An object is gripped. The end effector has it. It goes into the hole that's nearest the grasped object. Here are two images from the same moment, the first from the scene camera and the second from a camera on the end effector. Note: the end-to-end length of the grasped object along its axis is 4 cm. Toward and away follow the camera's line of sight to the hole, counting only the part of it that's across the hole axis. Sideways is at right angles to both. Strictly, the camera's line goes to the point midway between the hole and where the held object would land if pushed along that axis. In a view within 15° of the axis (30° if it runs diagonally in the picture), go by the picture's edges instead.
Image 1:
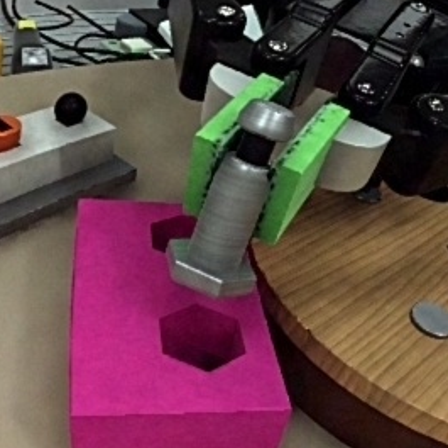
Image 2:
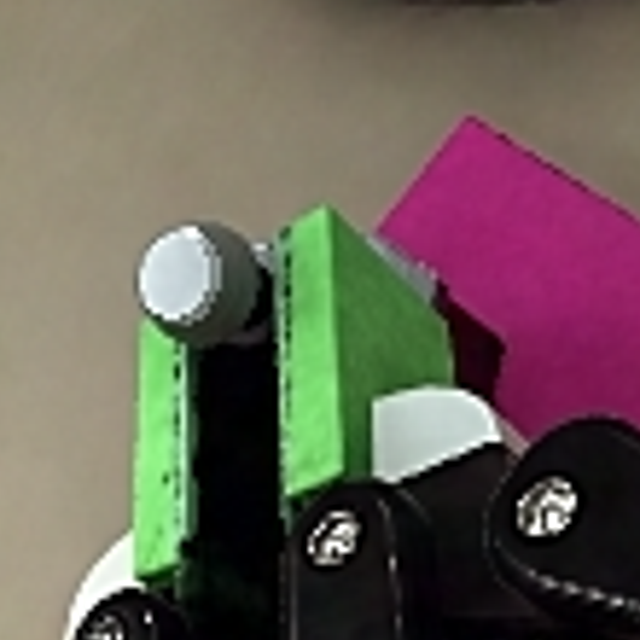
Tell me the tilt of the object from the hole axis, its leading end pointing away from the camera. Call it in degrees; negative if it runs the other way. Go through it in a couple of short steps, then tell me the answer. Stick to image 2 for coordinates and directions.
Leading end at (376, 330)
30 mm back along its center line: (234, 292)
If it were straight, that would be at (229, 216)
The difference has a component of 42.4 px closer to the camera
At about 7.15 px/mm, that's 42.4 / 7.15 = 5.9 mm
Its rear end leans asin(5.9 / 30) = 11° that way, so its leading end points farther from the camera
So: +11
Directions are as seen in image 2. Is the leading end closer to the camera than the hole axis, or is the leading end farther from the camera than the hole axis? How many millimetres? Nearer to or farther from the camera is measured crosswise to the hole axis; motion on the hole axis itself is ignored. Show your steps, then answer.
Image 2: leading end at (376, 330), hole at (425, 380)
Image 1: leading end at (206, 277), hole at (201, 335)
Let g be the gap along the axis, d the offset away from image 2's camera, and s the offset downward in image 2
s ≈ -1.2 mm
In image 2 it looks 8.0 mm out along the axis: 0.59 g + 0.81 d = 8.0
In image 1 it looks 12.9 mm out along the axis: 0.72 g - 0.66 d + 0.2 s = 12.9
Solving: g = 16.4 mm, d = -2.0 mm
So: 2.0 mm closer
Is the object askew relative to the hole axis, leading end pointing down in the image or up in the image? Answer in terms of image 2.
up
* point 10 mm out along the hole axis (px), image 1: (208, 304)
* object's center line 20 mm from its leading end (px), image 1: (237, 194)
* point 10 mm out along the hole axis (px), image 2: (386, 351)
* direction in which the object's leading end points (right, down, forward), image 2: [0.46, 0.27, 0.85]
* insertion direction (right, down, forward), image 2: [0.49, 0.51, 0.71]
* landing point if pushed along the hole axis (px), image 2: (442, 380)
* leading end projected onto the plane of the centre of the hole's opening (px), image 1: (195, 330)
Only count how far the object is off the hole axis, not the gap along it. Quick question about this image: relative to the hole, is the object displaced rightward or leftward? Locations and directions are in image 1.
It's displaced leftward.
